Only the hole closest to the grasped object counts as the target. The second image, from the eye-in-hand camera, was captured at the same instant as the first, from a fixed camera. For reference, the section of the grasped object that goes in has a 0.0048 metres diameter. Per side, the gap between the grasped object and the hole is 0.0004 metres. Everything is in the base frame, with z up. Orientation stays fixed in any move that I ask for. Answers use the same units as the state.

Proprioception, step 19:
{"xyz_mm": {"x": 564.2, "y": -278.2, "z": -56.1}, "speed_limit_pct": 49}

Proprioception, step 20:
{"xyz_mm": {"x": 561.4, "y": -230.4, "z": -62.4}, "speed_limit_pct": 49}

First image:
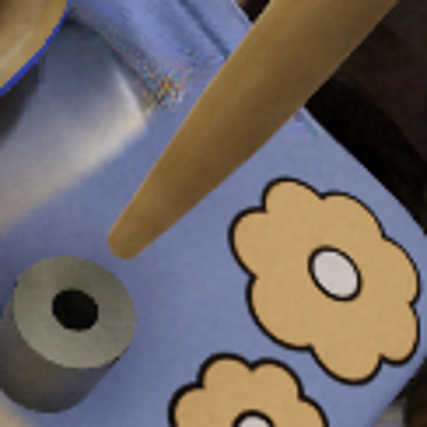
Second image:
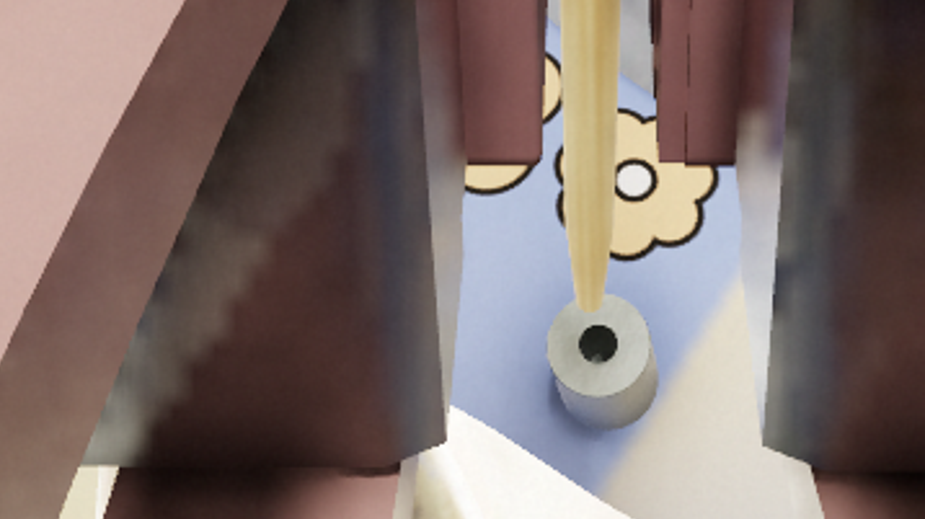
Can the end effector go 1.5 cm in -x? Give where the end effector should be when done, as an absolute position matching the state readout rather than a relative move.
{"x": 546.4, "y": -230.4, "z": -62.4}
